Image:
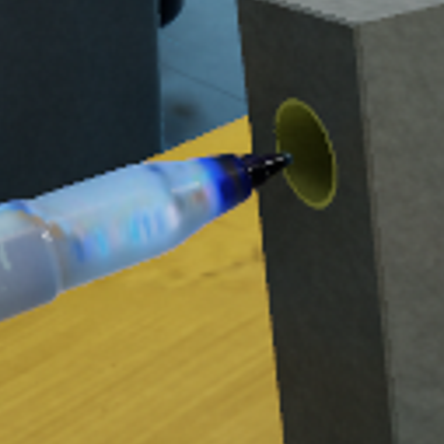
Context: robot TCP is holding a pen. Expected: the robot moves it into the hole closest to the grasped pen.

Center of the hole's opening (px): (304, 153)
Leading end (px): (291, 156)
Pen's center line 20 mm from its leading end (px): (113, 221)
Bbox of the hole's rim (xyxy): [277, 103, 333, 202]
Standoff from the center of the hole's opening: 0.16 cm
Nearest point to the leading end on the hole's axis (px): (291, 156)
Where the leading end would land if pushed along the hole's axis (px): (304, 153)
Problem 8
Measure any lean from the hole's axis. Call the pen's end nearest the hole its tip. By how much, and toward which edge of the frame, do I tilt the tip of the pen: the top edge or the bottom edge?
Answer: 5° toward the bottom edge
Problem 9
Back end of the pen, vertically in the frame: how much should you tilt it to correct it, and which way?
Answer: 5°, up
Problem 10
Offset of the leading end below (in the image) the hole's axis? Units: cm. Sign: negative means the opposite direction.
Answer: 0.00
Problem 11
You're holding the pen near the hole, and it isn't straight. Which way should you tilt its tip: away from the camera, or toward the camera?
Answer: away
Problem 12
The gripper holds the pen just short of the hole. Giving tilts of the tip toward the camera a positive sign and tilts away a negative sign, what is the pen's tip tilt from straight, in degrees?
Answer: +3°
